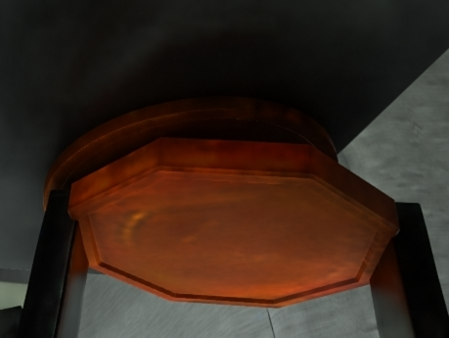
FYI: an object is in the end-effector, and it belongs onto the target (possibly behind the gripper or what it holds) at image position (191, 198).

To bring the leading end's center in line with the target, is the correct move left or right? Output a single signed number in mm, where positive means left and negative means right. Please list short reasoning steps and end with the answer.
Leading end at [227, 219], target at [191, 198]
Gap along the axis ≈ 8.8 mm
Pushed straight on, it lands at [220, 183]
Its miss has a component of 30.8 px right
Scale that way ≈ 4.45 px/mm
Offset = 30.8 / 4.45 = 6.9 mm
Answer: 6.9

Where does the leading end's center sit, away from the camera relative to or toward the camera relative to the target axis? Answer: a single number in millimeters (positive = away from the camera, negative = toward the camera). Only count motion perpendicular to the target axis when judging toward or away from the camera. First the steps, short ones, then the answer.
Leading end at [227, 219], target at [191, 198]
Gap along the axis ≈ 8.8 mm
Pushed straight on, it lands at [220, 183]
Its miss has a component of 9.7 px toward the camera
Scale that way ≈ 2.21 px/mm
Offset = 9.7 / 2.21 = 4.4 mm
Answer: -4.4

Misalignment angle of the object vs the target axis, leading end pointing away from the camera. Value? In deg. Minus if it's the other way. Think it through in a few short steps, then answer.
If it were straight, the object would be seen about 63° from end-on
It's seen about 64° from end-on
Its back end leans 64 - 63 = 1° away from the camera, so its leading end points toward the camera
Answer: -1

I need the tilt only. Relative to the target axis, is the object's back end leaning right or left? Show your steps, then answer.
Leading end at [227, 219]
10 mm back along its center line: [228, 264]
If it were straight, that would be at [236, 263]
The difference has a component of 8.9 px left
At about 4.91 px/mm, that's 8.9 / 4.91 = 1.8 mm
Its back end leans asin(1.8 / 10) = 10° that way, so its leading end points right
Answer: left
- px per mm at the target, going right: 4.4
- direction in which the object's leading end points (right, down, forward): [0.08, -0.77, 0.63]
